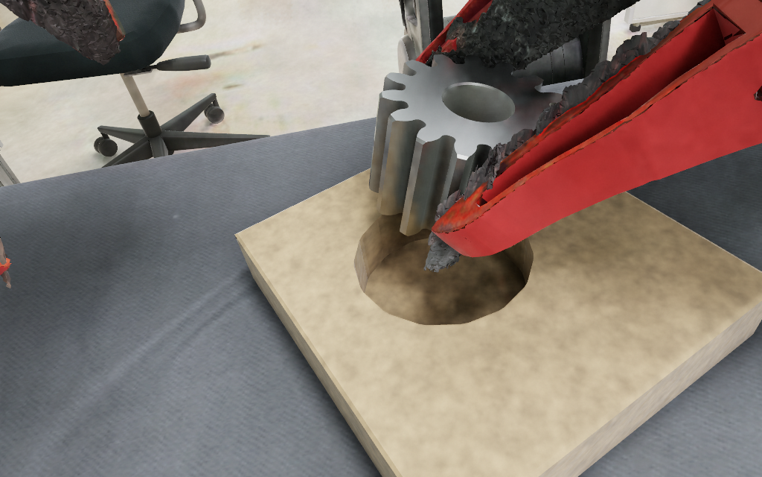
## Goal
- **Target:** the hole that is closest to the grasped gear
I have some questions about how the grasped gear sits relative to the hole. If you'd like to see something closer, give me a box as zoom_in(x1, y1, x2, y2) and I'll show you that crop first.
zoom_in(290, 40, 660, 410)
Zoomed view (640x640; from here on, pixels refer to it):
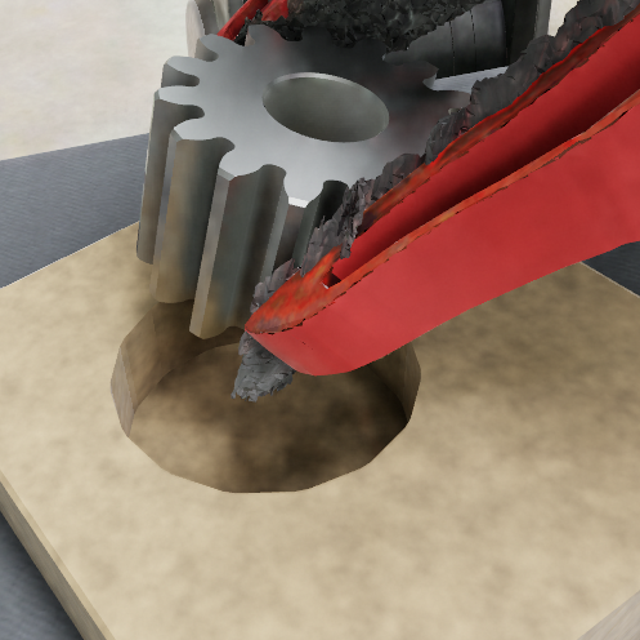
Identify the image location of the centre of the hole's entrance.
(262, 368)
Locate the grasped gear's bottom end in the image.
(284, 262)
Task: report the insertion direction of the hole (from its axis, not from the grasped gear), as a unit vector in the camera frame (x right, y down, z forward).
[0.12, 0.71, 0.70]
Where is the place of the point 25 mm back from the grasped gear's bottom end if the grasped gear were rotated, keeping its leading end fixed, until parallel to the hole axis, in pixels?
(278, 106)
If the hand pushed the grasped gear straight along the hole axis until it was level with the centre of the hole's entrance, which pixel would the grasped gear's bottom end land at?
(286, 308)
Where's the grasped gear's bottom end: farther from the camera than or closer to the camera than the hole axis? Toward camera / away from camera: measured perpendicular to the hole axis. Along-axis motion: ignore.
farther
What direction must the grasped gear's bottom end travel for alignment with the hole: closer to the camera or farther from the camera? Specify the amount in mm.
closer, 12.1 mm
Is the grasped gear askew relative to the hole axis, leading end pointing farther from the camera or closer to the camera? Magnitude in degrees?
farther, 0.1 deg
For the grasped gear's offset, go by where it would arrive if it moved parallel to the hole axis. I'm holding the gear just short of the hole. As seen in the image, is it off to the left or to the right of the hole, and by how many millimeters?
To the right, 3.9 mm
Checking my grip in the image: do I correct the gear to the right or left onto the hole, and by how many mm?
Left, 3.9 mm
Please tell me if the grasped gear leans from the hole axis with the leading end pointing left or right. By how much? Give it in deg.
left, 13.1 deg
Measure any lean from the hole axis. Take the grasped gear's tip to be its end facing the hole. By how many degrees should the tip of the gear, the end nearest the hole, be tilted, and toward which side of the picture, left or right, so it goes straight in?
13.1° to the right
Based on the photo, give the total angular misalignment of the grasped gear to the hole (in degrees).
13.1 deg
